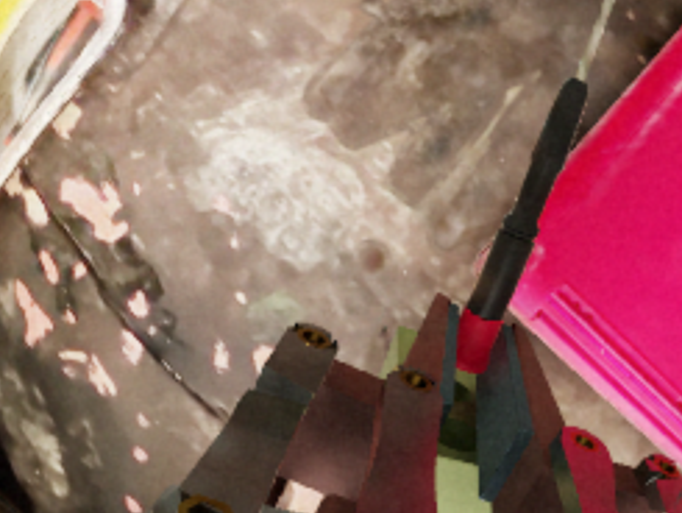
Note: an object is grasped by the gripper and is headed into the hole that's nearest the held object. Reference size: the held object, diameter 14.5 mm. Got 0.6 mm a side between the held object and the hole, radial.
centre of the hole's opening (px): (446, 387)
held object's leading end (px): (462, 361)
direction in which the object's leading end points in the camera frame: [-0.37, 0.92, 0.12]
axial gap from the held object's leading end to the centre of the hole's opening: 11 mm
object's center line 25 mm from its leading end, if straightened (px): (495, 282)
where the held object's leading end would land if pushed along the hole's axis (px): (449, 393)

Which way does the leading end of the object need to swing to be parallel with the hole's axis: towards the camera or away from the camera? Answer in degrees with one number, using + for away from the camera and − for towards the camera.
+1

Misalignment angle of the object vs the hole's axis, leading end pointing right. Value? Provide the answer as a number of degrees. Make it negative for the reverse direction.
-1

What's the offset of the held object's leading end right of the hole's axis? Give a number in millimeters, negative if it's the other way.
+2
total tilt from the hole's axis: 1°
